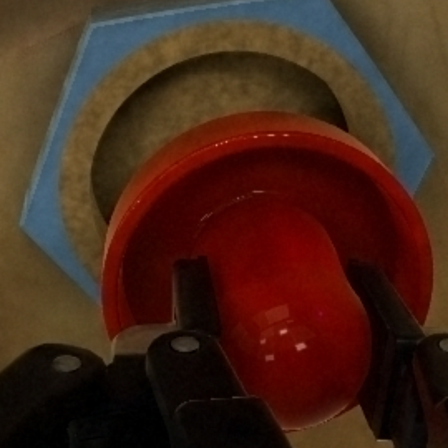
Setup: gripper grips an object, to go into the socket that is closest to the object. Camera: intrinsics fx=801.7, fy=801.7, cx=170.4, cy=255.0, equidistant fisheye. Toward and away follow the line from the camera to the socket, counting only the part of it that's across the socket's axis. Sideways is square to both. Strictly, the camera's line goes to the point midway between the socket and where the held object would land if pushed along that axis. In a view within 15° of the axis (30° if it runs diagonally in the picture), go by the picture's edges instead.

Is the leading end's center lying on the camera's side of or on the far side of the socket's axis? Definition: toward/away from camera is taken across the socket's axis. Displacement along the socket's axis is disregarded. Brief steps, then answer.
Leading end at (260, 261), socket at (232, 190)
Gap along the axis ≈ 27.5 mm
Pushed straight in, it lands at (242, 214)
Its miss has a component of 26.0 px away from the camera
Scale that way ≈ 3.38 px/mm
Offset = 26.0 / 3.38 = 7.7 mm
So: far side

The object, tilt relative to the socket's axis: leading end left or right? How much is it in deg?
right, 1°

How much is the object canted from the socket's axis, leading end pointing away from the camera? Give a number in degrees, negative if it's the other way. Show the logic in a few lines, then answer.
Leading end at (260, 261)
50 mm back along its center line: (296, 370)
If it were straight, that would be at (307, 387)
The difference has a component of 19.2 px towards the camera
At about 4.18 px/mm, that's 19.2 / 4.18 = 4.6 mm
Its rear end leans asin(4.6 / 50) = 5° that way, so its leading end points away from the camera
So: 5
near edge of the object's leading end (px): (206, 120)
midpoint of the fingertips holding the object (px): (274, 298)
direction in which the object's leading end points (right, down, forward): [-0.03, -0.39, 0.92]
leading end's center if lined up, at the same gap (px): (249, 235)
